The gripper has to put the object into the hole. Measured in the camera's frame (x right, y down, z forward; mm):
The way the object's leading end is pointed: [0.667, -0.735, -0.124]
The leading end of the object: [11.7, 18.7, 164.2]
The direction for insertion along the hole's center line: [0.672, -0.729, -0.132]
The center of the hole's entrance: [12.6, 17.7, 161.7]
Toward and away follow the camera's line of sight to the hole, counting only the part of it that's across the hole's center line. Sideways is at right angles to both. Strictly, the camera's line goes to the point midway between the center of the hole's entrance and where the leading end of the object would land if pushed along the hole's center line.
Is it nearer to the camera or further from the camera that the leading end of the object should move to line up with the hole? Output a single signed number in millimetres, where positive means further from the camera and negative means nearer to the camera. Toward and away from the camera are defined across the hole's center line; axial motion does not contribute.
-2.2

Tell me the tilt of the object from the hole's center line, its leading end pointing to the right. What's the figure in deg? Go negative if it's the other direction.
-1

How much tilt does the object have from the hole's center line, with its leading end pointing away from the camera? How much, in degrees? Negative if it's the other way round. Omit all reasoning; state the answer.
0
